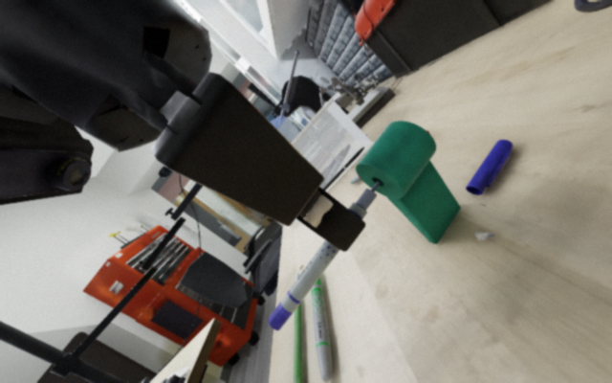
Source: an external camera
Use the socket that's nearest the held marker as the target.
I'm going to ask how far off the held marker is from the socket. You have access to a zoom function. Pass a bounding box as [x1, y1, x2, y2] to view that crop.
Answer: [320, 140, 420, 240]
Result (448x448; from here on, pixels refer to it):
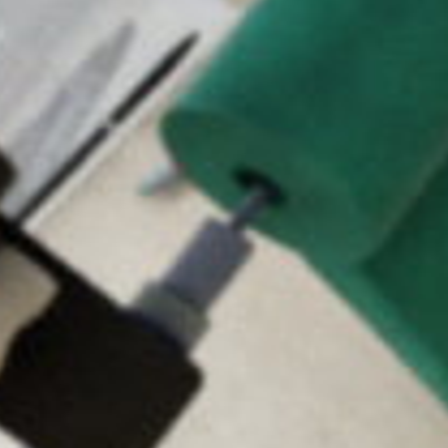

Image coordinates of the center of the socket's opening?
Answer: (260, 188)

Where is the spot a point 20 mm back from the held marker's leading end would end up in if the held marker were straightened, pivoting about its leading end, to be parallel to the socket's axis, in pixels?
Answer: (183, 294)

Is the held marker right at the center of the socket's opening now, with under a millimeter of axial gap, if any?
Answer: Yes

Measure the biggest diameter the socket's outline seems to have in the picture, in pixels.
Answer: 64 px

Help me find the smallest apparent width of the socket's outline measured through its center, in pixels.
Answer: 23 px

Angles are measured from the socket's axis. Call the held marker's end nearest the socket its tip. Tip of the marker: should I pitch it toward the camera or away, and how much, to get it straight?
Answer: Away, 8°

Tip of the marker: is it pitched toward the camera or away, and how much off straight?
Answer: Toward, 8°

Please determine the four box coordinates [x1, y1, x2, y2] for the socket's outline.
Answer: [233, 168, 288, 207]

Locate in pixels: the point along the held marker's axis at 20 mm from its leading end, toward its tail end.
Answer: (182, 298)
